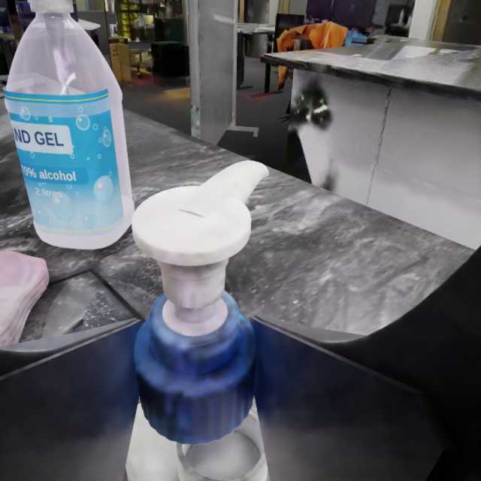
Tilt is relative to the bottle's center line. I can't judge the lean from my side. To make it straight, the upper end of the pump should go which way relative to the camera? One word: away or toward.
away

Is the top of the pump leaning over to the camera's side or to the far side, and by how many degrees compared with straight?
To the camera's side, 7 degrees.

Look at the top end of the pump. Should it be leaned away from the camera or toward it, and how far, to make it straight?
Away from the camera, 7 degrees

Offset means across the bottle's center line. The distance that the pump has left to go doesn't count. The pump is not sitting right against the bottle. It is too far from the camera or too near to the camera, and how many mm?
Too far from the camera, by 3.2 mm.

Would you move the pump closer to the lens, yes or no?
Yes

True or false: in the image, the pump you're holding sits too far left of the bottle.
True
